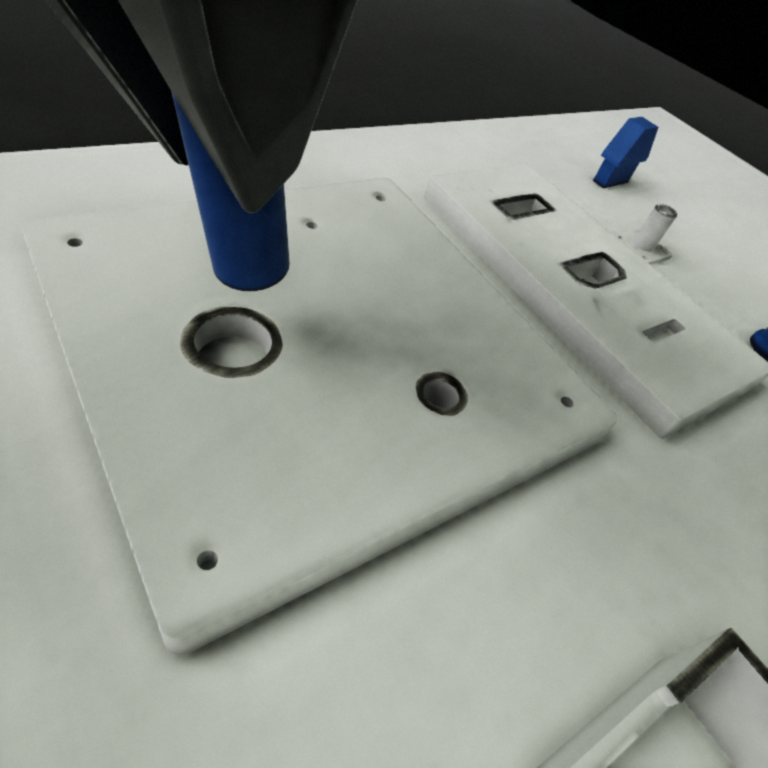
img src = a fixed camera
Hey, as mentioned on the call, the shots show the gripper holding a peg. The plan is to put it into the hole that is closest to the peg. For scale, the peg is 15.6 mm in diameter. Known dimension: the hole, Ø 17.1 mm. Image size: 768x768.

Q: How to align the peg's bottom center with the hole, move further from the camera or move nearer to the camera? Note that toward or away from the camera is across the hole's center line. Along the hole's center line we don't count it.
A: Nearer
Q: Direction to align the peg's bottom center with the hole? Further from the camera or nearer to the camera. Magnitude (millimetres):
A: Nearer, 3.4 mm
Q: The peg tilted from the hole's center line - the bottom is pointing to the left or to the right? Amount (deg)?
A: Right, 8°
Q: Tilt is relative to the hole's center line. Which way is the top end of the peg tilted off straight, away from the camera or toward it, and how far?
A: Toward the camera, 6 degrees
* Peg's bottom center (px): x=251, y=265
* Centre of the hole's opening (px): x=233, y=339
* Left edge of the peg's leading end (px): x=212, y=265
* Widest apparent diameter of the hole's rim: 78 px
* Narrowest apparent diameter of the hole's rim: 54 px
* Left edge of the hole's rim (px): x=193, y=337
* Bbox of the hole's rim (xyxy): [193, 313, 271, 367]
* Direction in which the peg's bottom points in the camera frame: [-0.09, 0.55, 0.83]
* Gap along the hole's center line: 18.9 mm
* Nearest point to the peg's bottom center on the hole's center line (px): x=234, y=274
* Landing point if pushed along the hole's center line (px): x=249, y=329
